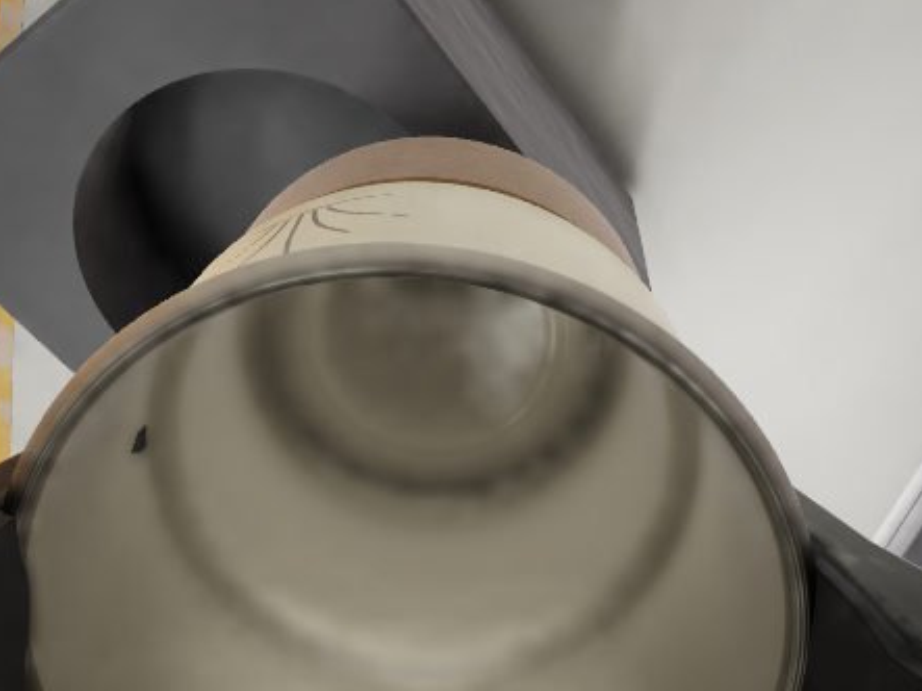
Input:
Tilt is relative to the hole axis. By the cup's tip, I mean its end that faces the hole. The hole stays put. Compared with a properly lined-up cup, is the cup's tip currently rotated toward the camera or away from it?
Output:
The tip is rotated 13.2° away from the camera.

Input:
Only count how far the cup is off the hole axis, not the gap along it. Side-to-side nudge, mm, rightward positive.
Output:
-31 mm

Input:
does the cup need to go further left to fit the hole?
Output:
yes
